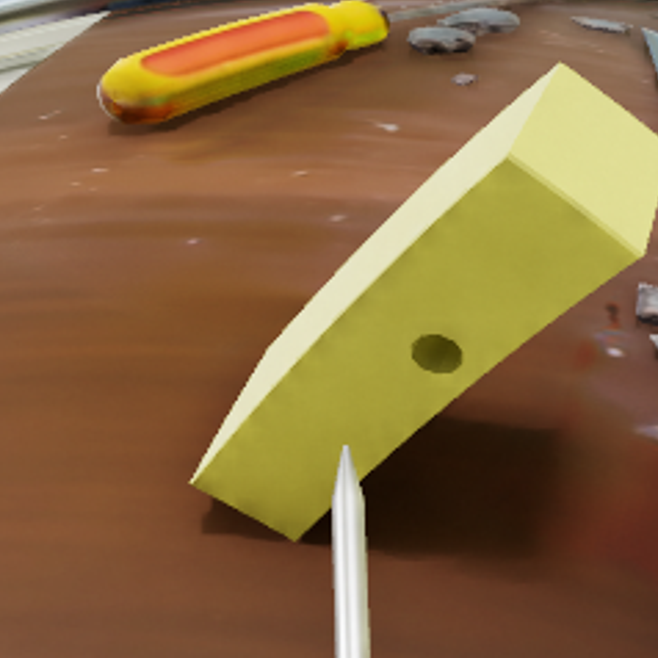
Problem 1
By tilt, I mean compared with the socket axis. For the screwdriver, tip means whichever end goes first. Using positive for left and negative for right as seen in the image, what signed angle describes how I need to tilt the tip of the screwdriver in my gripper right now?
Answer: -18.9°
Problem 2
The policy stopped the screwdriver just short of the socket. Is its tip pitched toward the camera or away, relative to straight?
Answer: Its tip is pitched toward the camera.
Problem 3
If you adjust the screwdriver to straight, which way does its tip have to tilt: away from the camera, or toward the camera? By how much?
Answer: Away from the camera, 9.1 degrees
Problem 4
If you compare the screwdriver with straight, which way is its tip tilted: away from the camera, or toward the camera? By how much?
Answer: Toward the camera, 9.1 degrees
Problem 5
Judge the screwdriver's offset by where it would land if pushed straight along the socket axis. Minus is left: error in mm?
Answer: -6 mm
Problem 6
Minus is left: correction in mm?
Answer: 6 mm
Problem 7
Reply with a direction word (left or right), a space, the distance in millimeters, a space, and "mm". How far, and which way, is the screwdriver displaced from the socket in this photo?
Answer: left 6 mm
